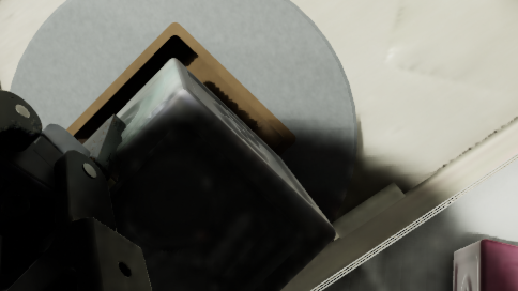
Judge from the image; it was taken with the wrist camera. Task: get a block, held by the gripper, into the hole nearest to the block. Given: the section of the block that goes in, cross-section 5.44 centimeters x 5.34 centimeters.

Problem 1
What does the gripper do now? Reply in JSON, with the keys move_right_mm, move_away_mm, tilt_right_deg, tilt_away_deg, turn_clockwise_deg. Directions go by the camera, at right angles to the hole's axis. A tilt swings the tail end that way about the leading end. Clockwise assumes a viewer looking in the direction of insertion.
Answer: {"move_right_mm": 0.0, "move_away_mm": -4.8, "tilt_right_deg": -4, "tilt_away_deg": 4, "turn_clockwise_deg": 0}
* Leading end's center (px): (174, 161)
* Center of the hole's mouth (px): (175, 138)
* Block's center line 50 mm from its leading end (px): (183, 231)
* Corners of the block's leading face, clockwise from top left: (173, 55), (282, 159), (175, 265), (67, 164)
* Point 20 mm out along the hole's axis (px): (174, 160)
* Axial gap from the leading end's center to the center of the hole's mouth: 10.2 mm
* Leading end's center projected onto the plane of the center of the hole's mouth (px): (174, 150)
